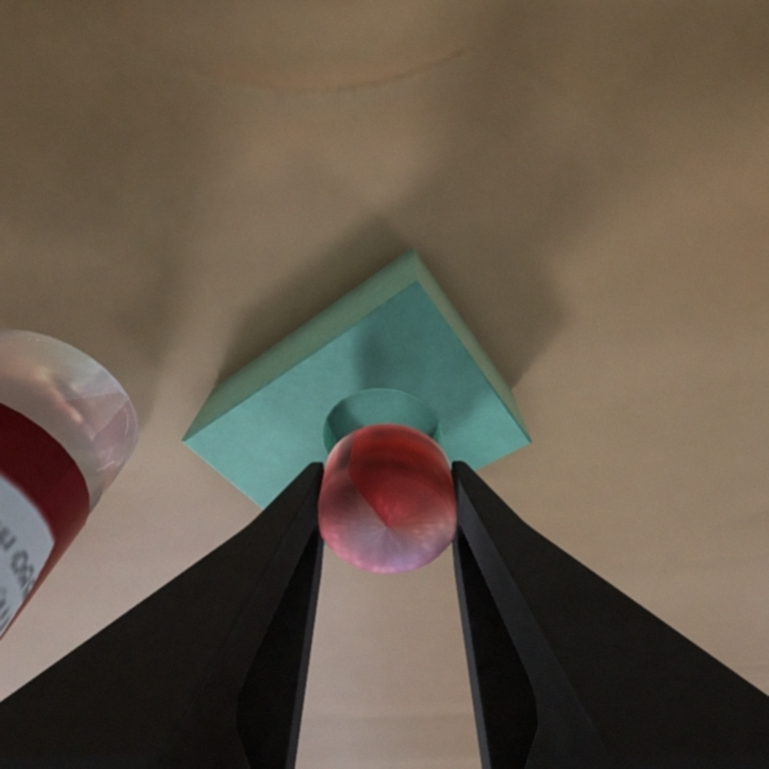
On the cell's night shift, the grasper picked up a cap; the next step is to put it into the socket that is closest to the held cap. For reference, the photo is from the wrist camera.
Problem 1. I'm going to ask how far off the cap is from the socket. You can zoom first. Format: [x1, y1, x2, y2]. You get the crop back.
[290, 350, 510, 570]
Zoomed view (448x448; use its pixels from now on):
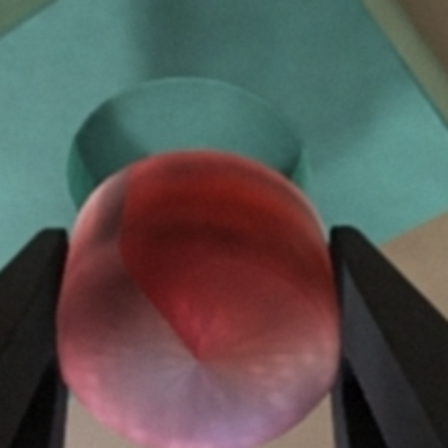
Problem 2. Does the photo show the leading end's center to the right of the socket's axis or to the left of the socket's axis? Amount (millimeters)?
right, 2 mm
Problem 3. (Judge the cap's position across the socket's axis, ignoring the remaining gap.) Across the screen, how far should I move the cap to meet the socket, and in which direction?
2 mm to the left
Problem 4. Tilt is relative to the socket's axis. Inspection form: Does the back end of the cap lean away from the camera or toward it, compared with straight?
The back end leans 4° toward the camera.
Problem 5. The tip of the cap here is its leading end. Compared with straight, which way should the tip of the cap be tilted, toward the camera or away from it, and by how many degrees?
Toward the camera, 4°
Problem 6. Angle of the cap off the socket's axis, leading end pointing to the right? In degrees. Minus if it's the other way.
0
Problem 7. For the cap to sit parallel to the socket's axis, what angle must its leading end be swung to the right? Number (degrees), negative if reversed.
0
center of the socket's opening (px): (188, 181)
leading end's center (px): (199, 260)
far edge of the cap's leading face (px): (197, 358)
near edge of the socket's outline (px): (190, 76)
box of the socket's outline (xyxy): [67, 77, 310, 271]
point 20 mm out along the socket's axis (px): (185, 284)
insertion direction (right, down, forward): [0.01, -0.52, 0.85]
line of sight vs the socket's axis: 38°
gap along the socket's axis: 16 mm
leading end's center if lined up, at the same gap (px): (186, 261)
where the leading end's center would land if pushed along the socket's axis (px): (200, 180)
